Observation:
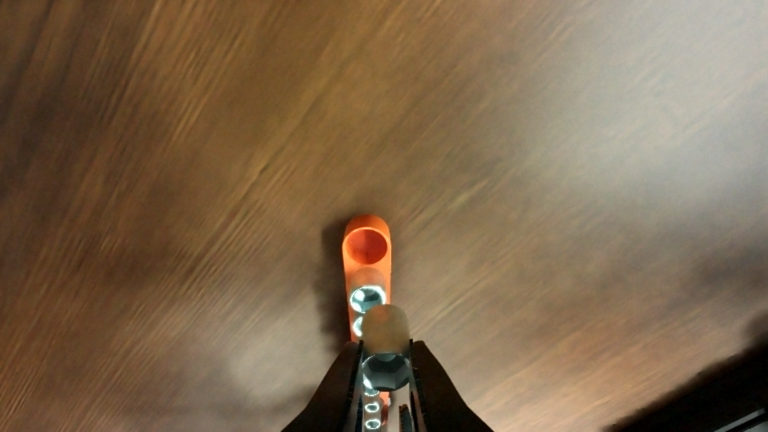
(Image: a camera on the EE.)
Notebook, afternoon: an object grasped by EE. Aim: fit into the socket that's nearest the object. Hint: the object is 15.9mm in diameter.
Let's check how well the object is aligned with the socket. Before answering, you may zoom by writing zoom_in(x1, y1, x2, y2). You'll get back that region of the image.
zoom_in(270, 130, 500, 360)
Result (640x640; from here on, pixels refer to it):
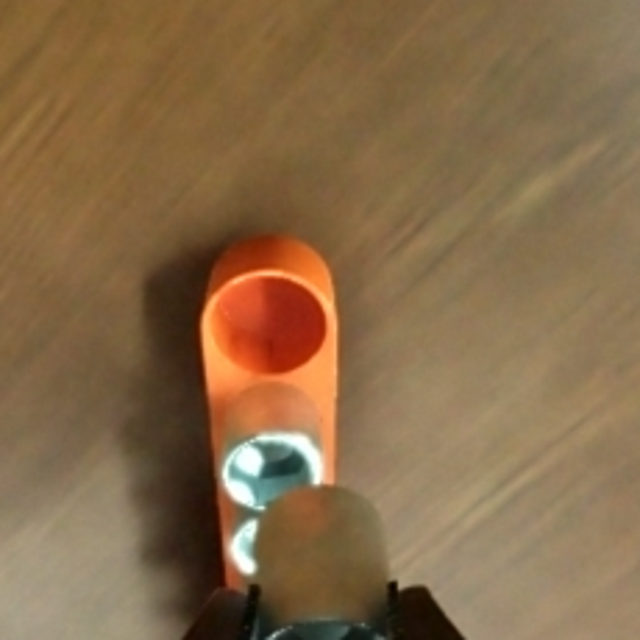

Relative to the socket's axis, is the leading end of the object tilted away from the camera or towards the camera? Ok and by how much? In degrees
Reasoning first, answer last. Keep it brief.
If it were straight, the object would be seen about 45° from end-on
It's seen about 40° from end-on
Its back end leans 45 - 40 = 5° towards the camera, so its leading end points away from the camera
Answer: Away, 5 deg

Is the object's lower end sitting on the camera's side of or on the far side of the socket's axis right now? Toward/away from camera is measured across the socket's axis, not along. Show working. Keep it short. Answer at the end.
Leading end at (319, 535), socket at (268, 326)
Gap along the axis ≈ 24.9 mm
Pushed straight in, it lands at (315, 408)
Its miss has a component of 81.9 px away from the camera
Scale that way ≈ 5.87 px/mm
Offset = 81.9 / 5.87 = 14.0 mm
Answer: Far side

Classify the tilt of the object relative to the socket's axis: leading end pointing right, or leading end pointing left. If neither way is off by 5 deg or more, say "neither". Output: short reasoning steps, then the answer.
Leading end at (319, 535)
10 mm back along its center line: (322, 597)
If it were straight, that would be at (322, 602)
The difference has a component of 0.1 px left
At about 9.06 px/mm, that's 0.1 / 9.06 = 0.0 mm
Its back end leans asin(0.0 / 10) = 0° that way
Answer: neither

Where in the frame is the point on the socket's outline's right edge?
(326, 326)

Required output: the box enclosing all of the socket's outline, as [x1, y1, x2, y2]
[210, 276, 325, 374]

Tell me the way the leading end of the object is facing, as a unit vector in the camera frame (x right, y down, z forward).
[-0.02, -0.37, 0.93]

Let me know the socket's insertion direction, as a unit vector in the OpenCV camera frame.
[-0.02, -0.45, 0.89]
